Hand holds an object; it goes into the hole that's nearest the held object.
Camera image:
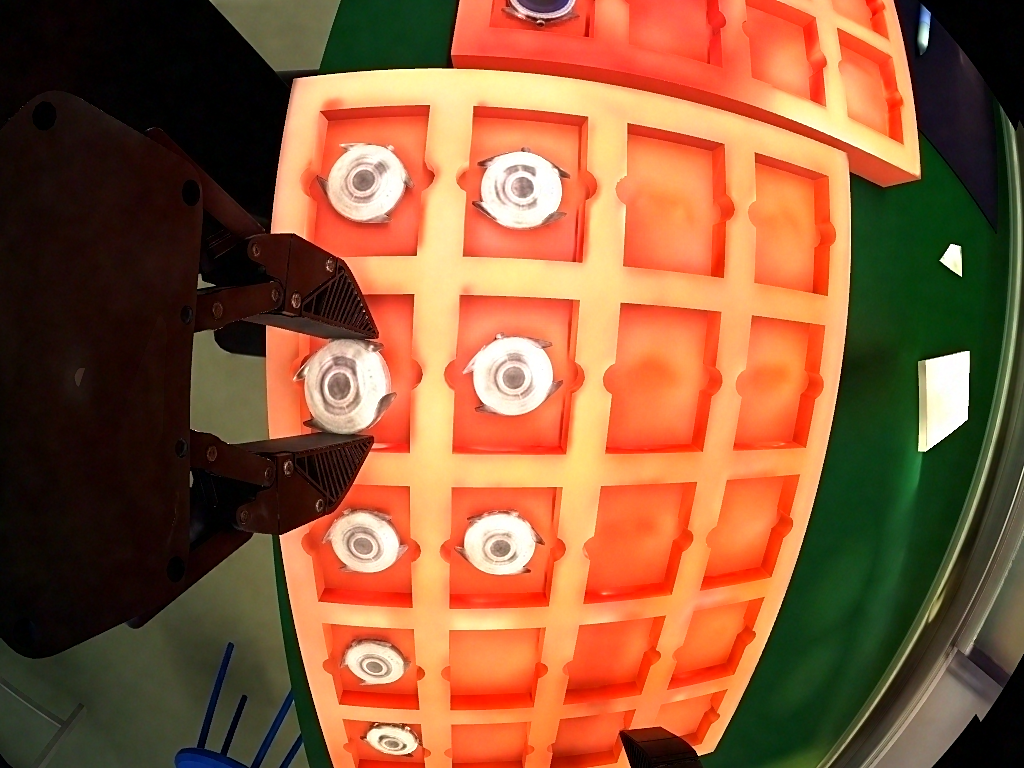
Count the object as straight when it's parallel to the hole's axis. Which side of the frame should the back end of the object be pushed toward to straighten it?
Right
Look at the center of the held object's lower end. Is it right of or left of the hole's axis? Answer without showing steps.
right
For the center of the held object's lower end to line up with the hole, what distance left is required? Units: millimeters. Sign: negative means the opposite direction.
6.0
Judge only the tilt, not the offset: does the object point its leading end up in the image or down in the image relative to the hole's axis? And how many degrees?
down, 12°
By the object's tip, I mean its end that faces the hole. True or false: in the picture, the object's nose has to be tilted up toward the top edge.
True
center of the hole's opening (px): (353, 375)
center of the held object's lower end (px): (350, 386)
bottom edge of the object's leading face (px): (349, 433)
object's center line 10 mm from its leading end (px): (339, 386)
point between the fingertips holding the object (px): (350, 386)
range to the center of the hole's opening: 23.9 cm
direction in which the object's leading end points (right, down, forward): [0.17, 0.03, 0.99]
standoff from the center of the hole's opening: 27.9 mm
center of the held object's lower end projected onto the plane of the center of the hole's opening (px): (365, 376)
